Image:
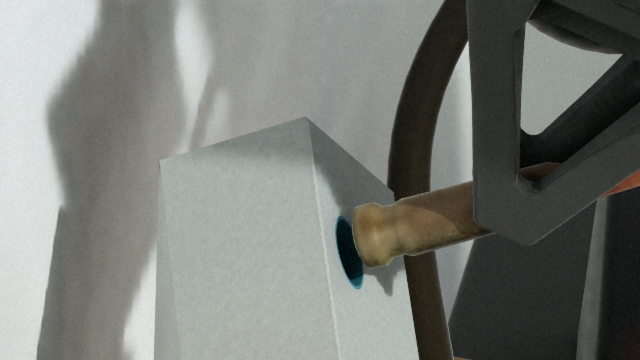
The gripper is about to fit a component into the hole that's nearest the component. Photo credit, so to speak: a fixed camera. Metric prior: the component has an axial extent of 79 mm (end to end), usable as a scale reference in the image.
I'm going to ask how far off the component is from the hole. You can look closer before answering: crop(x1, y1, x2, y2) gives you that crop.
crop(290, 130, 490, 330)
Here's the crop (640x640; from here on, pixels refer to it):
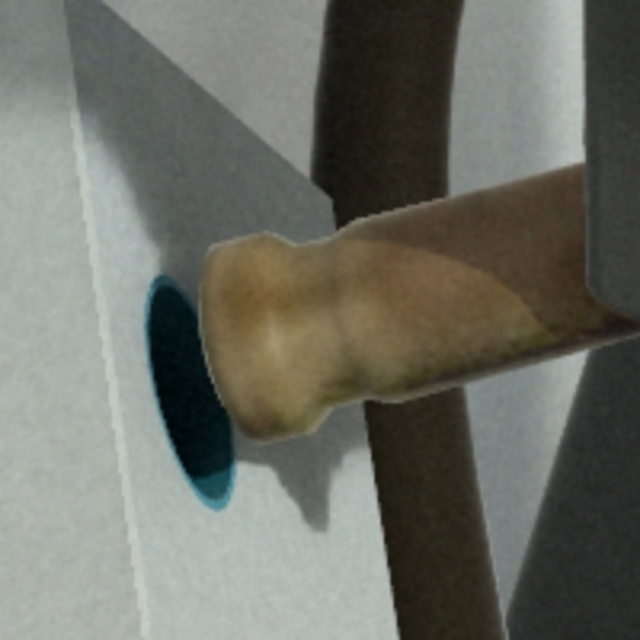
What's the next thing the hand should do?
Shift the component 2.5 mm toward the bottom of the picture and 1.4 mm further from the camera. Then guide it straight in.
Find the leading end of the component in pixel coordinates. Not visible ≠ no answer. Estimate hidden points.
(223,348)
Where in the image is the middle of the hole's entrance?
(190,392)
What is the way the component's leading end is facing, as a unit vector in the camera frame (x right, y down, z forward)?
[-0.91, 0.25, 0.32]
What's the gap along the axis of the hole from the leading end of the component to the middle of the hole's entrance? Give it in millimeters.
3.9 mm
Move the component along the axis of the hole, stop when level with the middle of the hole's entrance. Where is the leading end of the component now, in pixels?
(175,361)
